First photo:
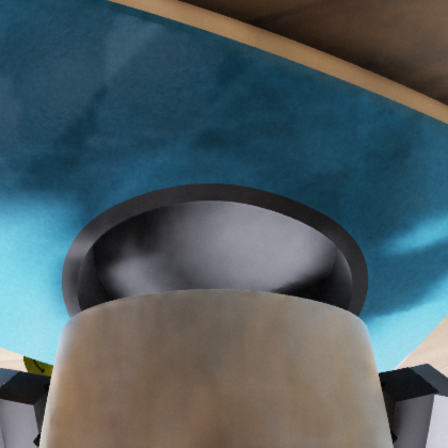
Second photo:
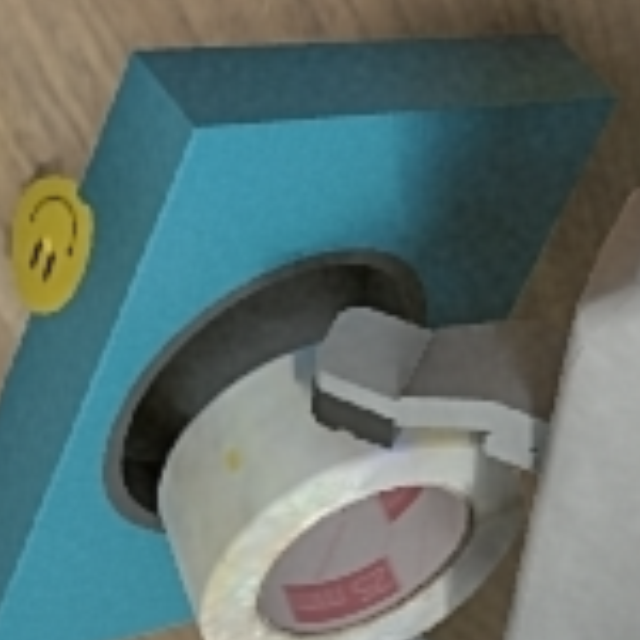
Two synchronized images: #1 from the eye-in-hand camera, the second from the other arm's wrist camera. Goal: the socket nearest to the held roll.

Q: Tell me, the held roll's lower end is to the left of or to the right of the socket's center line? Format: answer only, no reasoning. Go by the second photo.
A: Right
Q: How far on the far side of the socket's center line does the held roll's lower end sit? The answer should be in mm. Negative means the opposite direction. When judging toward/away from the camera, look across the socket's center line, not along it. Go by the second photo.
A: 0.4
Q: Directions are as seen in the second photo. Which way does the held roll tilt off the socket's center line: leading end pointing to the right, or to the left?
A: Right
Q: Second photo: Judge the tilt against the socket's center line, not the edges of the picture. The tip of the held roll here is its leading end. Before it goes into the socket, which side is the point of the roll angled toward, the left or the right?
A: It's angled toward the right.
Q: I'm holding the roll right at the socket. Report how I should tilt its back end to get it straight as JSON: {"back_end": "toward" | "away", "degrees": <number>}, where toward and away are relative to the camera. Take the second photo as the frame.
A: {"back_end": "away", "degrees": 4}
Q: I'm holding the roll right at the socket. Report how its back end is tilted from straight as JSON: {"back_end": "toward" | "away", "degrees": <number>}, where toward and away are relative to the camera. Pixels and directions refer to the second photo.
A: {"back_end": "toward", "degrees": 4}
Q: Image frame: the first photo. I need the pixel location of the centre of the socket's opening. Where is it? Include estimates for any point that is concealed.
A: [214, 313]
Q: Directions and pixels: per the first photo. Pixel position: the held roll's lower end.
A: [214, 365]
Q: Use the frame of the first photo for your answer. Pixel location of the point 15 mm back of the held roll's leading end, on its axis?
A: [215, 429]
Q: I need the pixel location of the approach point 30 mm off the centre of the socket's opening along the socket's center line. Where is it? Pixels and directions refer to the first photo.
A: [214, 422]
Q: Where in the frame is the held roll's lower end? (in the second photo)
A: [316, 448]
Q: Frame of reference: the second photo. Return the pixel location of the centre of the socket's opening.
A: [270, 395]
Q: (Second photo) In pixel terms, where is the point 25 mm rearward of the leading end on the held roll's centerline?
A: [360, 549]
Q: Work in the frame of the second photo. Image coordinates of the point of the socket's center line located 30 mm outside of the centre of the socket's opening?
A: [347, 500]
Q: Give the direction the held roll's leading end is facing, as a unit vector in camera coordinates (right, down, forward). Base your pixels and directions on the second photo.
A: [-0.43, -0.58, 0.69]
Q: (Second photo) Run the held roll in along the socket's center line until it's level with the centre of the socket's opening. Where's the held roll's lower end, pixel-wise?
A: [275, 393]
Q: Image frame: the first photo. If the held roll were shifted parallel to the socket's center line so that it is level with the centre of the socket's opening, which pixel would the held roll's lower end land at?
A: [214, 310]
